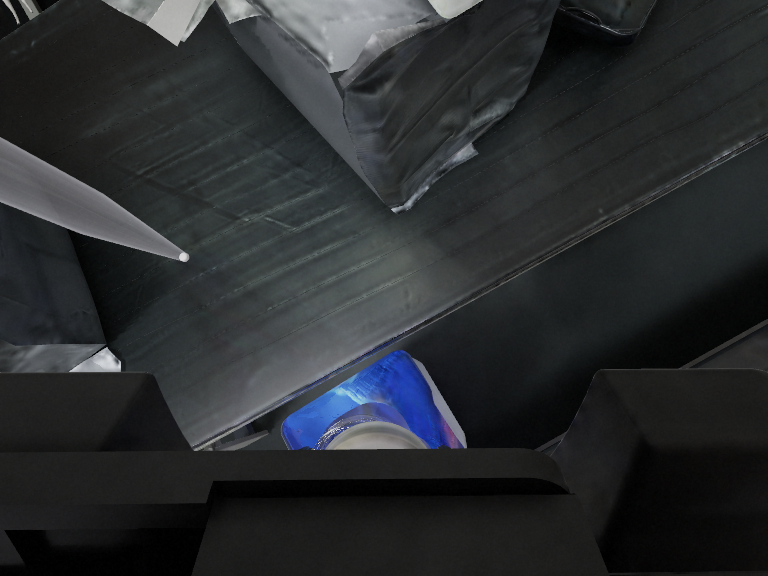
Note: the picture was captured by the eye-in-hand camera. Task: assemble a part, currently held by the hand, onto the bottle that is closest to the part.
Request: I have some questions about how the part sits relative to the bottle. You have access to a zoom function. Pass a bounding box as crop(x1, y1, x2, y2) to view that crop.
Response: crop(230, 306, 500, 576)
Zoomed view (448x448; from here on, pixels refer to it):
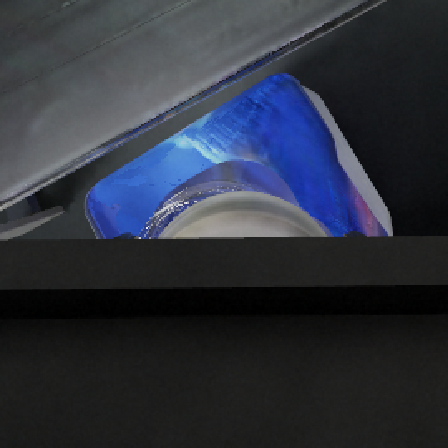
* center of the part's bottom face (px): (242, 297)
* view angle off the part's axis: 13°
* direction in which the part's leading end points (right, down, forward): [-0.02, 0.14, 0.99]
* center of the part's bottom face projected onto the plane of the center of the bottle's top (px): (261, 270)
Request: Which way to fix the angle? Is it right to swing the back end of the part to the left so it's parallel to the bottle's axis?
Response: yes
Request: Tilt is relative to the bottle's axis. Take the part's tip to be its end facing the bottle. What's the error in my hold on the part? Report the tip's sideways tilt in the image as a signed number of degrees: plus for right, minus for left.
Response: -9°
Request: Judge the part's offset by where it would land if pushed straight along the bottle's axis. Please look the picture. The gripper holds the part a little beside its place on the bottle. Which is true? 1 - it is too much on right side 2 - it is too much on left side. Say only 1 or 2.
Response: 1
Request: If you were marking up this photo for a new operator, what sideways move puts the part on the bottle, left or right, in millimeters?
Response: Left, 15.2 mm
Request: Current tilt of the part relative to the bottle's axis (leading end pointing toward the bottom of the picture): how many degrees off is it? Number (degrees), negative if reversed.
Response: -2
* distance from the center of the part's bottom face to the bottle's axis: 15.2 mm
